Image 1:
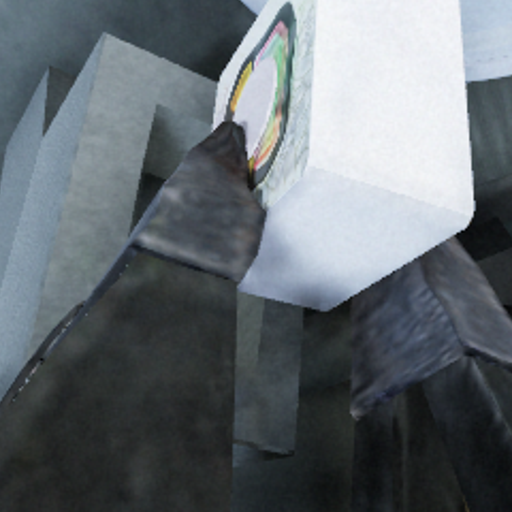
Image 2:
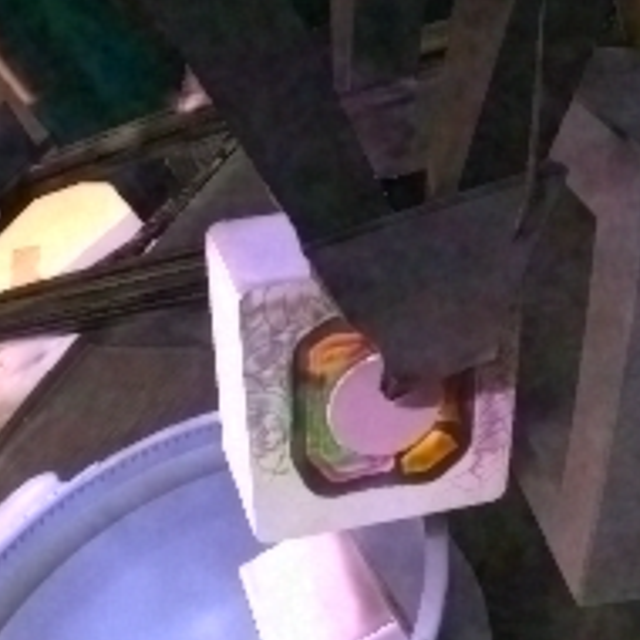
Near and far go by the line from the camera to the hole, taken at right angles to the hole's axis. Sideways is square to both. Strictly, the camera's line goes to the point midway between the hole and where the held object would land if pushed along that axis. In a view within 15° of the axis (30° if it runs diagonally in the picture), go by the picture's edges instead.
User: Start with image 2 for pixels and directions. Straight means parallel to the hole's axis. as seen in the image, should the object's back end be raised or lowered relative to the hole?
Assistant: it should be raised.
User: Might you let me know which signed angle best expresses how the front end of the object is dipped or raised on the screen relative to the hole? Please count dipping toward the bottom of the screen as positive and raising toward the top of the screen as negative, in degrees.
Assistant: -4°
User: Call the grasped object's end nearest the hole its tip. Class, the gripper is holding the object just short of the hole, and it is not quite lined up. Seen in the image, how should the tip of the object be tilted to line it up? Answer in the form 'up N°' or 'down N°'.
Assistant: down 4°
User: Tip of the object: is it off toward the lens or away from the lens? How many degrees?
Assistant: Away from the lens, 5°
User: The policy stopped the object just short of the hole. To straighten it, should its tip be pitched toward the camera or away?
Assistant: Its tip should be pitched toward the camera.
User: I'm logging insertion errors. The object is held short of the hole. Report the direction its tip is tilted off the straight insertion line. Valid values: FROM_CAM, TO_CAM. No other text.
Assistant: FROM_CAM
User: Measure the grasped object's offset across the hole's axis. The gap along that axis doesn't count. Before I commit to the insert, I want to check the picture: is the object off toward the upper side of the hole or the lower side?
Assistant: It's off toward the lower side in the picture.
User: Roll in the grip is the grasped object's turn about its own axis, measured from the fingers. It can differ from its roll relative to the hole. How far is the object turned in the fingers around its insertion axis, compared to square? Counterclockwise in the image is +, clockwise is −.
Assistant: 4°
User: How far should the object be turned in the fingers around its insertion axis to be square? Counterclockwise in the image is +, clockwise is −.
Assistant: -4°
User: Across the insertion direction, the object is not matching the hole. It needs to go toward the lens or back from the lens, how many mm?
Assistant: Toward the lens, 11 mm.
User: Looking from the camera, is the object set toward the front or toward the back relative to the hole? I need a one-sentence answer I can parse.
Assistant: It is set toward the back.
